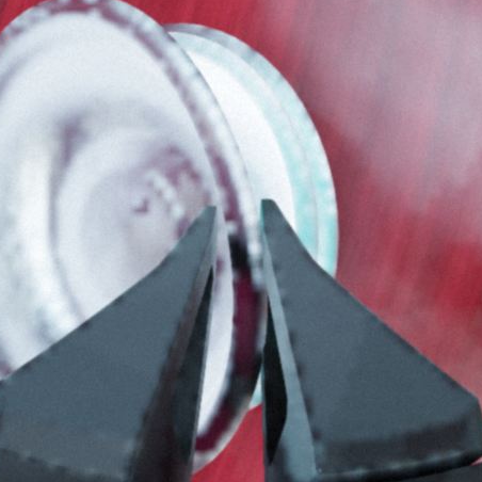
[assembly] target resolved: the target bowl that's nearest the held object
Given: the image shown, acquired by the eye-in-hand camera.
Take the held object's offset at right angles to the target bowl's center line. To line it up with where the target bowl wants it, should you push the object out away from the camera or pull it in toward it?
Push out

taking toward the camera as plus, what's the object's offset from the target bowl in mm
+9.6 mm

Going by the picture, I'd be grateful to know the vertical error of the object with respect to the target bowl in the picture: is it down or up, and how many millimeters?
Down, 6.2 mm

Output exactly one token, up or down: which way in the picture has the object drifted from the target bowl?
down

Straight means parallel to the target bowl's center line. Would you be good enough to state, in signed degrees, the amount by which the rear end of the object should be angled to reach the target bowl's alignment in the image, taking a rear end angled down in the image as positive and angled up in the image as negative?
-4°

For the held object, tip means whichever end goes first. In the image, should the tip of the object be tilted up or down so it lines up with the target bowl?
down
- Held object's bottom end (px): (125, 239)
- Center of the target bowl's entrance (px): (123, 225)
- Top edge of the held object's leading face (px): (117, 117)
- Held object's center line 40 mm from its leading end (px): (45, 247)
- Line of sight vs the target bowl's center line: 47°
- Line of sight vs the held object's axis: 46°
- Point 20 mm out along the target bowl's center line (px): (87, 224)
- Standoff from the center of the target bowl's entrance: 7.8 mm
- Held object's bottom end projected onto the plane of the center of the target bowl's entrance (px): (139, 239)
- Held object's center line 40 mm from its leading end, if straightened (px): (44, 238)
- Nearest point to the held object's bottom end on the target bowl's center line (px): (109, 224)
